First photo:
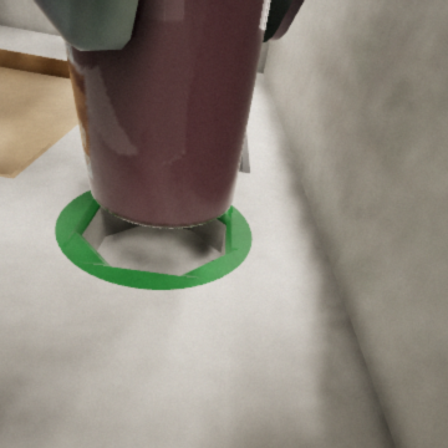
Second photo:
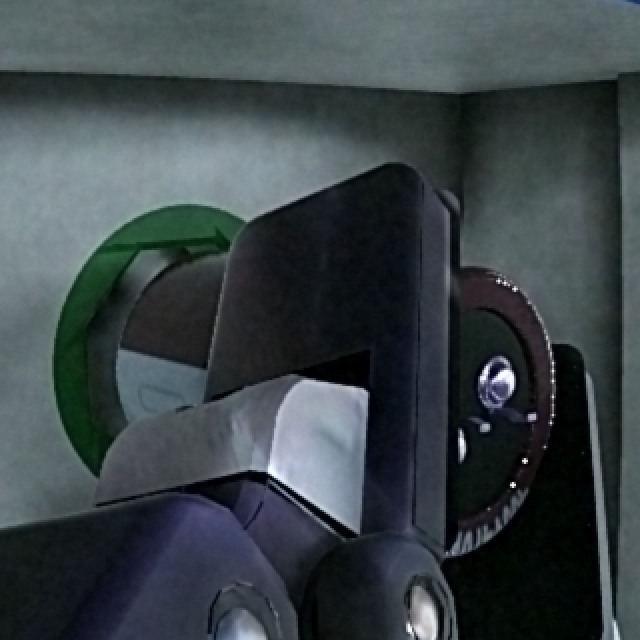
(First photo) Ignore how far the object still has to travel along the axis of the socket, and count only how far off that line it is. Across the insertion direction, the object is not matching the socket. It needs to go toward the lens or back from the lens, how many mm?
Toward the lens, 2 mm.
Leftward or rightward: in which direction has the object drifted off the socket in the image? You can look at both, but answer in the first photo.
Rightward
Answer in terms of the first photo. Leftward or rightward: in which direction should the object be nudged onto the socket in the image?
Leftward
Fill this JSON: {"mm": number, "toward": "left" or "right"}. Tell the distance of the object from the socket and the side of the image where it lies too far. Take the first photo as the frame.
{"mm": 1, "toward": "right"}
